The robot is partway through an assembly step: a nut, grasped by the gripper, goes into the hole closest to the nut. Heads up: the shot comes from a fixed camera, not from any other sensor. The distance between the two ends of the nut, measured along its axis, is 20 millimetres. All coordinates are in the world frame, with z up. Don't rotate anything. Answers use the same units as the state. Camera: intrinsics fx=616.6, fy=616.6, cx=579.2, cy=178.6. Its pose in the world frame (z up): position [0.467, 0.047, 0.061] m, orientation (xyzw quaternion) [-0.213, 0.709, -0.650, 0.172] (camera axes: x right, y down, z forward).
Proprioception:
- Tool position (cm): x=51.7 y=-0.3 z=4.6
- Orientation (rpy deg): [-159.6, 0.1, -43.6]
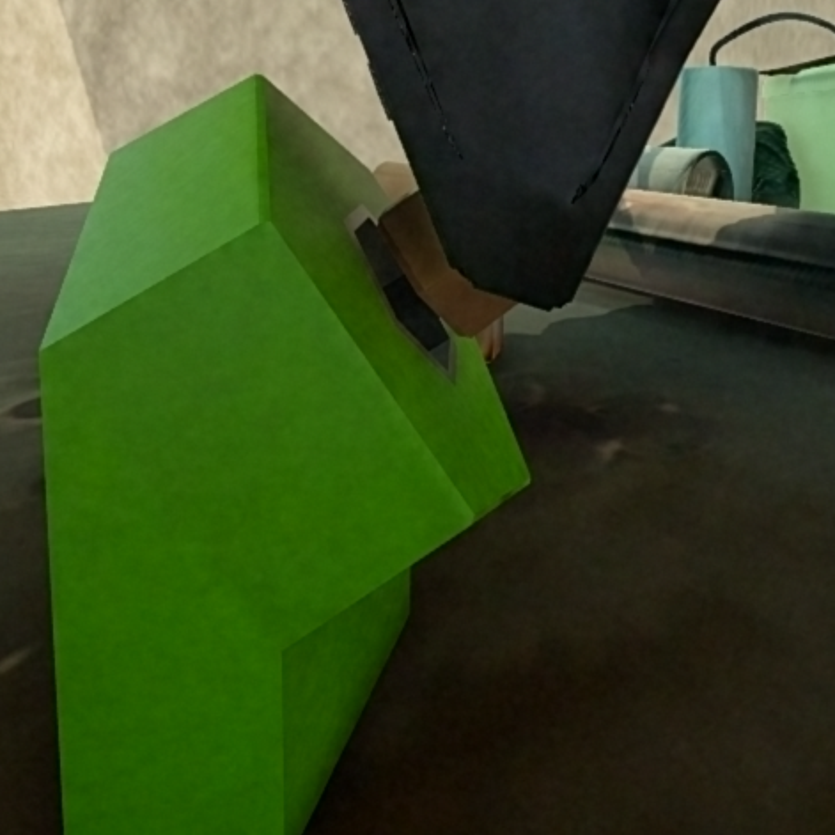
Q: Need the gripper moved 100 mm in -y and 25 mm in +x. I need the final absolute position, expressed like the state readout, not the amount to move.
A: x=54.2 y=-10.3 z=4.6

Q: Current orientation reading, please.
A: [-159.6, 0.1, -43.6]
